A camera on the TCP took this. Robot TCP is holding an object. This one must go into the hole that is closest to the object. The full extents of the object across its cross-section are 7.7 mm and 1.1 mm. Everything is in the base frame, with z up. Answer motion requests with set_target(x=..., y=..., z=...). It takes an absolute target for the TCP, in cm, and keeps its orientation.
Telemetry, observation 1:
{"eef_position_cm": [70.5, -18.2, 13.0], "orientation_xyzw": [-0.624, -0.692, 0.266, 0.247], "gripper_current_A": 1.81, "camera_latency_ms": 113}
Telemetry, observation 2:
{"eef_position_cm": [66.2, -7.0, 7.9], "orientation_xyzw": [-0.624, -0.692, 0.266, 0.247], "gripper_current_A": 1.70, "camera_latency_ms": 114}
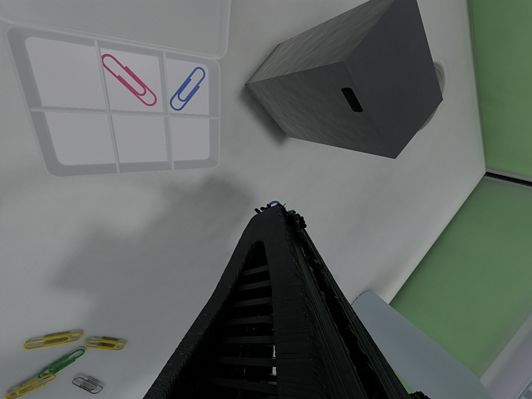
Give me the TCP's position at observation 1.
[70.5, -18.2, 13.0]
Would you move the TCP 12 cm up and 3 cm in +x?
set_target(x=69.2, y=-7.0, z=19.9)
